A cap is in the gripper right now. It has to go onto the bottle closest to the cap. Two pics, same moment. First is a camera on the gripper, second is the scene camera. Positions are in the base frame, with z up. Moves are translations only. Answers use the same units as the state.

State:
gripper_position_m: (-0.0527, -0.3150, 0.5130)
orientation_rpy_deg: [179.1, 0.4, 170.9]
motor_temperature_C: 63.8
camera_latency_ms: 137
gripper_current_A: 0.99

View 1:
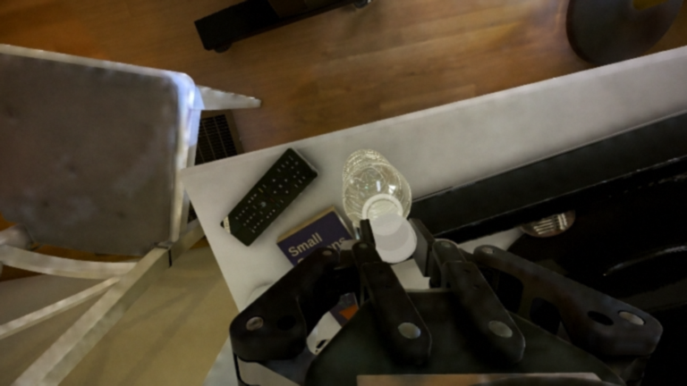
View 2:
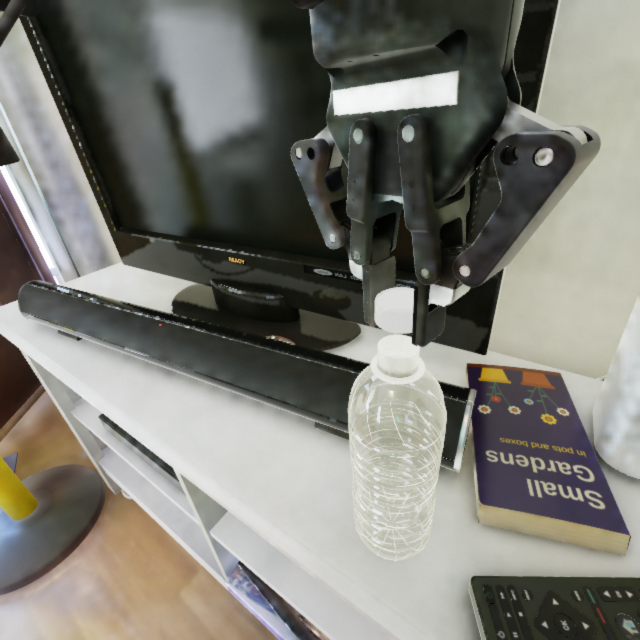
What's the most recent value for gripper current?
0.99 A
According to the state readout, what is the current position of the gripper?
(-0.0527, -0.3150, 0.5130)
